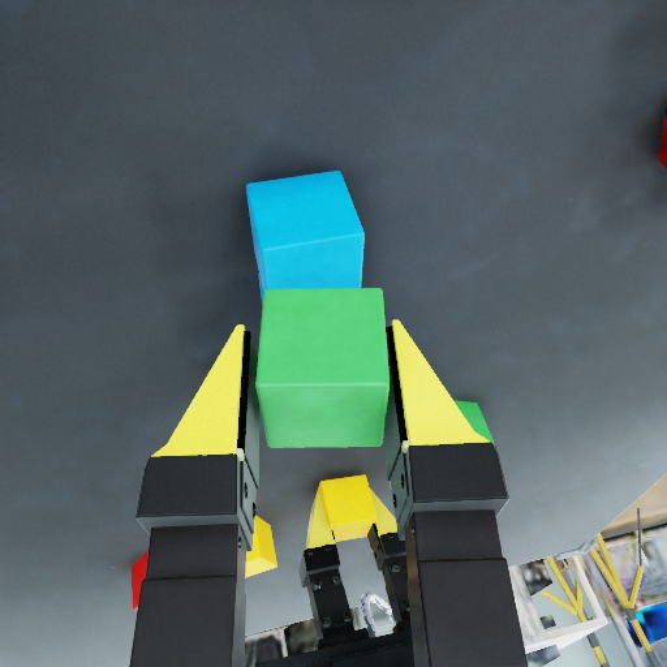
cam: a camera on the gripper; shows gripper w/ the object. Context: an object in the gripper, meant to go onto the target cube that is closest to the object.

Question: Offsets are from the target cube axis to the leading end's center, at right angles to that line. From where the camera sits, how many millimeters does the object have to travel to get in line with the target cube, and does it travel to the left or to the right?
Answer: 1.0 mm, to the right
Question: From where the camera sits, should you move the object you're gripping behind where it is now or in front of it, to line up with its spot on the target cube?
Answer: Behind
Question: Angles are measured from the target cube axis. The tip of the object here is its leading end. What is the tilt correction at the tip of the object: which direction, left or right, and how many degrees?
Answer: Left, 13°
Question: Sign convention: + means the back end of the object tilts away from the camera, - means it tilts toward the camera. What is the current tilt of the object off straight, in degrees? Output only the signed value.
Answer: -4
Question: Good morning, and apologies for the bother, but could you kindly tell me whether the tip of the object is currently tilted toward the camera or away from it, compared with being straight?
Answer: Away
